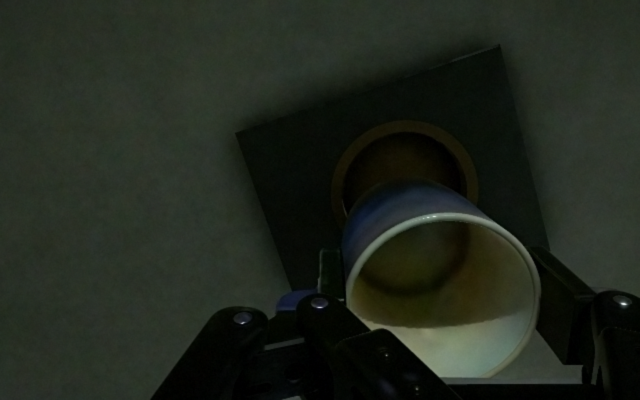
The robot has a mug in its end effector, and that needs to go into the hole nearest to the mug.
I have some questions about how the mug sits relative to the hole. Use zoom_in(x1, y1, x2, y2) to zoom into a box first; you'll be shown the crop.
zoom_in(240, 60, 540, 360)
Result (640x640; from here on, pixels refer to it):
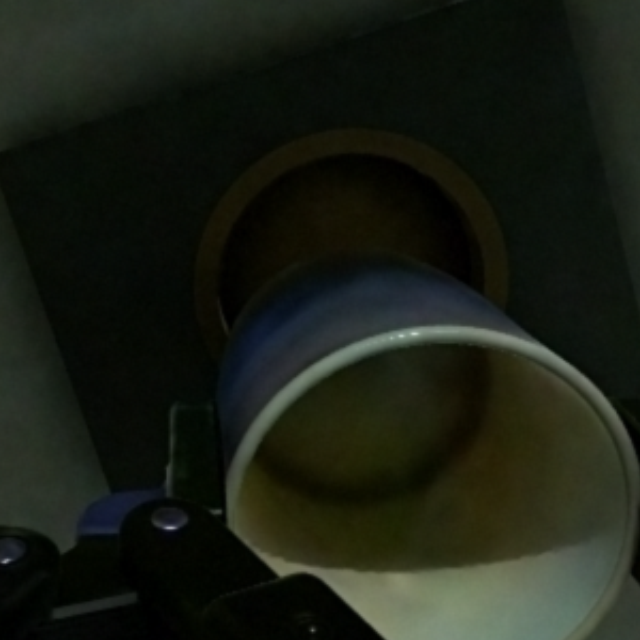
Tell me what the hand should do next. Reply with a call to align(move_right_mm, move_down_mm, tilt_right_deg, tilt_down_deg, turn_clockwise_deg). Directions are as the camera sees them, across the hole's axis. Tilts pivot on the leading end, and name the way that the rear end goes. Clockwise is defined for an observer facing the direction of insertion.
align(3.1, -12.5, -2, -4, 0)
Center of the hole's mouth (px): (350, 287)
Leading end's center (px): (351, 372)
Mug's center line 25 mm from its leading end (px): (374, 419)
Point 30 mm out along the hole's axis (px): (370, 315)
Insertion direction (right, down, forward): [0.04, -0.20, 0.98]
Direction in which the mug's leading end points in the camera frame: [0.00, -0.28, 0.96]
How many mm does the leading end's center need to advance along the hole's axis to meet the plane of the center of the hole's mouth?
Unclear when looking along the axis: probably 10 to 35 mm. A look from the side would help.
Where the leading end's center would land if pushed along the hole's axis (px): (334, 339)
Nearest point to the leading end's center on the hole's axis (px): (368, 313)
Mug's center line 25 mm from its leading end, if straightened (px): (370, 409)
